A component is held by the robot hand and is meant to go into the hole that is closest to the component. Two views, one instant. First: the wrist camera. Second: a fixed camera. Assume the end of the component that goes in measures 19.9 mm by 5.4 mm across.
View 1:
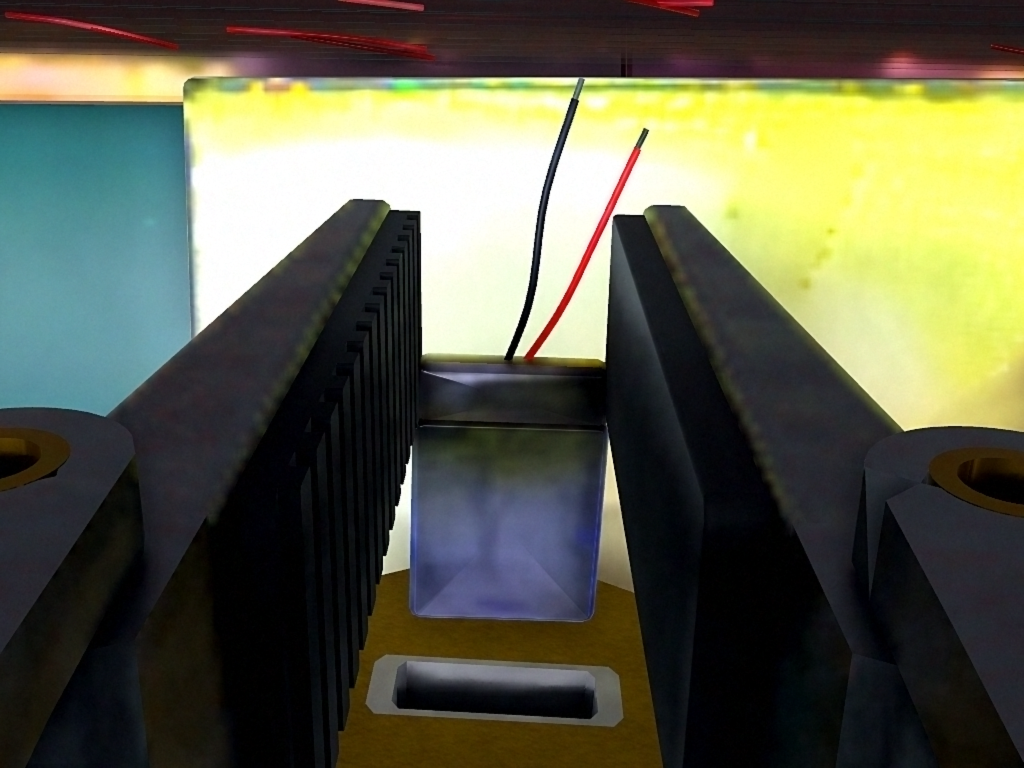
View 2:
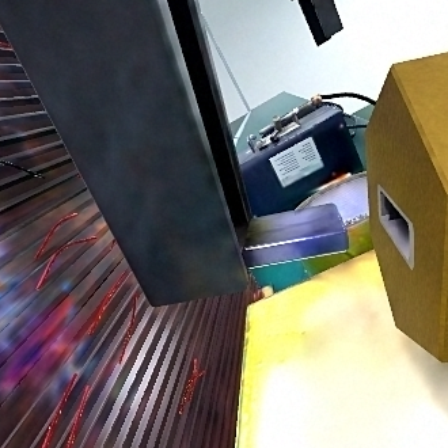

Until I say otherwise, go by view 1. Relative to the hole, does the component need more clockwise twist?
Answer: Yes.
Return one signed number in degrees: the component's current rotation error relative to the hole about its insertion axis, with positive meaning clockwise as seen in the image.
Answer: -2
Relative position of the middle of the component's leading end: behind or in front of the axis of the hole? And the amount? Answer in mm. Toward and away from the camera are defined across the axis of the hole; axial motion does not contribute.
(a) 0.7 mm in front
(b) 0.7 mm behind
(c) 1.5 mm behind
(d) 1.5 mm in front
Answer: d
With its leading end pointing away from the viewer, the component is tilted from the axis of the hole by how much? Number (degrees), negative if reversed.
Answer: -1
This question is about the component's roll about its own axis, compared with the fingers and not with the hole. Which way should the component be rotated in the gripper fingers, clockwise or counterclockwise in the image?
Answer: Clockwise
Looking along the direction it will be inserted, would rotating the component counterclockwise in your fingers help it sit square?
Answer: No
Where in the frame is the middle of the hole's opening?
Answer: [495, 689]
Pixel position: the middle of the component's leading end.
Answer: [501, 609]
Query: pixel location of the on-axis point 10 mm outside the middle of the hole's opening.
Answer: [499, 615]
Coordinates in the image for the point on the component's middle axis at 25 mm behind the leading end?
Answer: [512, 397]
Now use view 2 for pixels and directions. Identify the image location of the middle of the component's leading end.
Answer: [342, 224]
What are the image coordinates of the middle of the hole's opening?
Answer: [393, 222]
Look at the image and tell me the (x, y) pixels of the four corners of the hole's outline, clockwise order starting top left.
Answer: [380, 189], [409, 224], [409, 262], [381, 220]
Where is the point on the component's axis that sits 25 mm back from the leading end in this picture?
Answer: [240, 243]
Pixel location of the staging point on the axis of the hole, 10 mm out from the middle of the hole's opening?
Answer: [350, 229]
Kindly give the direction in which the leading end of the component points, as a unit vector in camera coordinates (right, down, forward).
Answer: [0.98, -0.18, -0.13]
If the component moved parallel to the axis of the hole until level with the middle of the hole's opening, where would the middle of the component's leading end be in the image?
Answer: [392, 216]
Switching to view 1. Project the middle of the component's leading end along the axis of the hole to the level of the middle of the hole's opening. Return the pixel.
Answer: [496, 697]
